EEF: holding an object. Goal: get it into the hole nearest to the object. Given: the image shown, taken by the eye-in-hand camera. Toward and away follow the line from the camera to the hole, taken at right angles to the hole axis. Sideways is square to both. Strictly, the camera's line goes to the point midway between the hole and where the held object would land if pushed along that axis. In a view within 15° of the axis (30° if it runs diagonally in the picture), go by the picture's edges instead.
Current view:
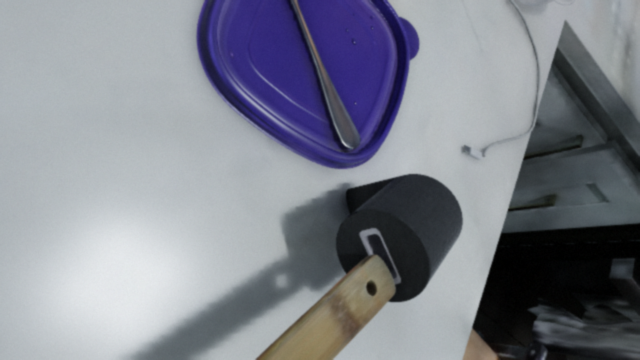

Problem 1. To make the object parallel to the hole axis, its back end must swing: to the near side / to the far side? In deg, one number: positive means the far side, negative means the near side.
-5.9
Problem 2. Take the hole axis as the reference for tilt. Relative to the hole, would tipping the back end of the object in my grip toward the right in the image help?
Yes
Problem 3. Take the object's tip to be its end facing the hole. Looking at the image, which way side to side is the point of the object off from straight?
Right
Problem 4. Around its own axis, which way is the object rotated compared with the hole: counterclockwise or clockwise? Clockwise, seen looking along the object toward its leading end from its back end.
Counterclockwise
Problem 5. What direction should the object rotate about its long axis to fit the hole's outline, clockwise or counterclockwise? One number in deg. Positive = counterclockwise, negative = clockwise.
-4.5
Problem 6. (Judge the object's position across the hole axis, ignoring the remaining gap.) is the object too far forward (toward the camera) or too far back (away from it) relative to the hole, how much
too far back, 4.1 mm
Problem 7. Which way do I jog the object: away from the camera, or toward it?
toward
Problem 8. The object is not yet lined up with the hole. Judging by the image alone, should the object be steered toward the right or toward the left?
Toward the left
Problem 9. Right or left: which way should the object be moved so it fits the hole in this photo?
left
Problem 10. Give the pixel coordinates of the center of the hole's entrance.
(380, 257)
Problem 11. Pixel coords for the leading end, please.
(385, 270)
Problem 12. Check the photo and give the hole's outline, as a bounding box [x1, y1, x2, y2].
[362, 233, 398, 280]
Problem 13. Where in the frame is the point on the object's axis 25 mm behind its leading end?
(359, 294)
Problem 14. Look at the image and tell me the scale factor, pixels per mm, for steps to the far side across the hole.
1.4
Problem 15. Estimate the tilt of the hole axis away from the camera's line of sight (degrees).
38.9
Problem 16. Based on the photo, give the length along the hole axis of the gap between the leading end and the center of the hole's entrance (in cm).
0.06
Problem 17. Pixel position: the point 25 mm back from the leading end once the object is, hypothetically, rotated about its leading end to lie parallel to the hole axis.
(364, 294)
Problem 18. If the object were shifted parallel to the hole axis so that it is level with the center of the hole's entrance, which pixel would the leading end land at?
(385, 269)
